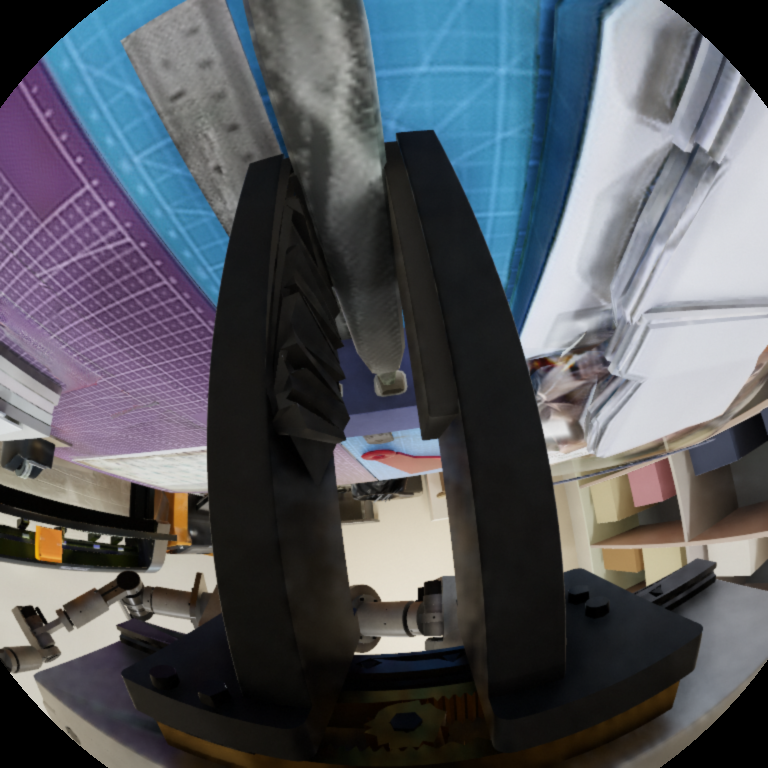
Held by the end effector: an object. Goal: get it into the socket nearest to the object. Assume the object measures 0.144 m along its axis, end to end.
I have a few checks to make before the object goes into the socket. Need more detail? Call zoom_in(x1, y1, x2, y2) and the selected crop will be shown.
zoom_in(330, 320, 470, 460)
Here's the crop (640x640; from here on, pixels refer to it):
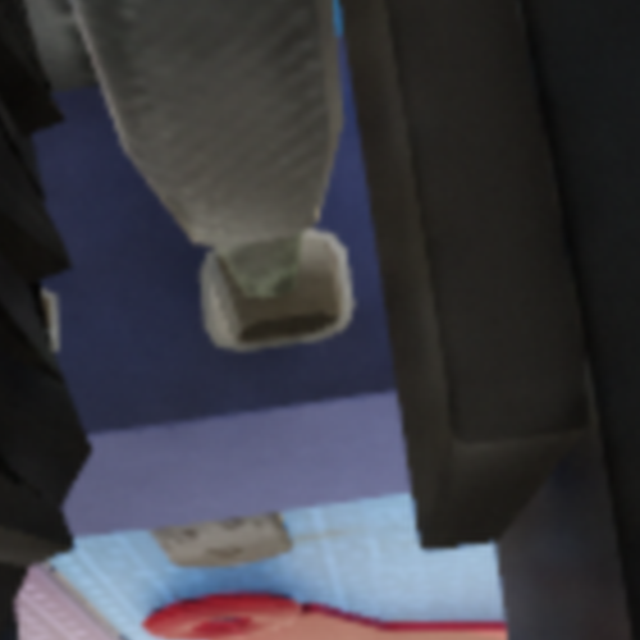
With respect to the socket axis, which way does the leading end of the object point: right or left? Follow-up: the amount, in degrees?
1° left
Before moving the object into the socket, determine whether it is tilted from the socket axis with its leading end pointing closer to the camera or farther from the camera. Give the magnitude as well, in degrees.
1° farther
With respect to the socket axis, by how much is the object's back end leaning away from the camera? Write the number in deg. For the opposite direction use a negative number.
-1
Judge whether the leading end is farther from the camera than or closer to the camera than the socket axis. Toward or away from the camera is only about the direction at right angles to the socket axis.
closer
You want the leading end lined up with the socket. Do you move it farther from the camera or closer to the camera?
farther
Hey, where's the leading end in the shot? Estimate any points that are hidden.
[270, 292]
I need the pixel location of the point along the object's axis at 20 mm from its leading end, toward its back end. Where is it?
[244, 173]
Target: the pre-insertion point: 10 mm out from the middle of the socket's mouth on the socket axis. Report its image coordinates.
[262, 240]
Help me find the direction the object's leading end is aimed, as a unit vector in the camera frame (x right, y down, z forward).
[0.11, 0.41, 0.91]
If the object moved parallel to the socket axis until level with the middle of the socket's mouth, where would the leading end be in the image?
[292, 369]
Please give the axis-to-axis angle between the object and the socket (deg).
2
